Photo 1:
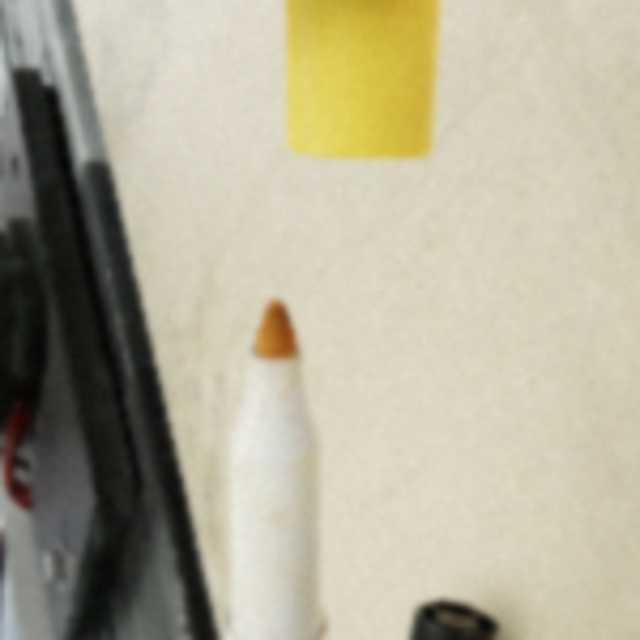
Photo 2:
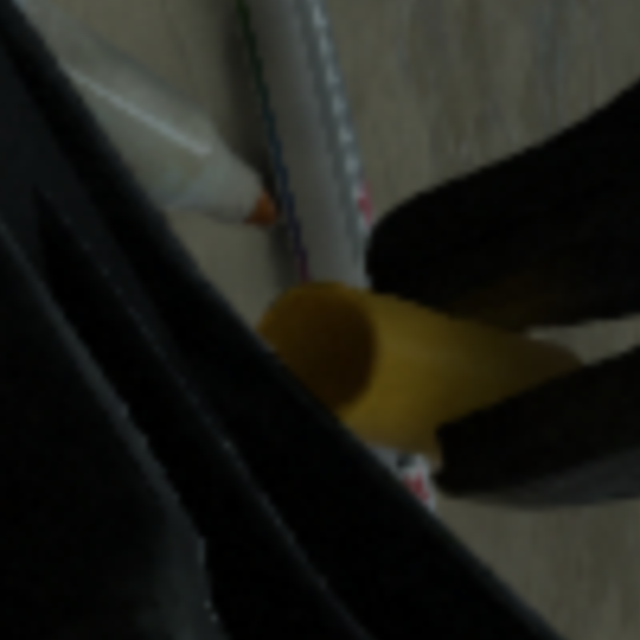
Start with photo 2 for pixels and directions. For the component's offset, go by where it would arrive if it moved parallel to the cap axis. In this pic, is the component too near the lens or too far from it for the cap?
Too near
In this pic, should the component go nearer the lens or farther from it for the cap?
Farther
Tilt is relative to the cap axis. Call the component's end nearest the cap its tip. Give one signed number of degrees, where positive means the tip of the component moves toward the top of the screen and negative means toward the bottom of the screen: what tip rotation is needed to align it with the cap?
9
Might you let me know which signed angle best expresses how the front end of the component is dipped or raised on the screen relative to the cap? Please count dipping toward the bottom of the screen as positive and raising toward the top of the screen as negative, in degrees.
+9°
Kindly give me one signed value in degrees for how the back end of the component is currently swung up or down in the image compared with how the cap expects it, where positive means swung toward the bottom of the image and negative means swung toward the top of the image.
-9°
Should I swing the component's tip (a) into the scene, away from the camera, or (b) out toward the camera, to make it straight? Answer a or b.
a
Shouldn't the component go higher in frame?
No
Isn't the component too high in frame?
Yes
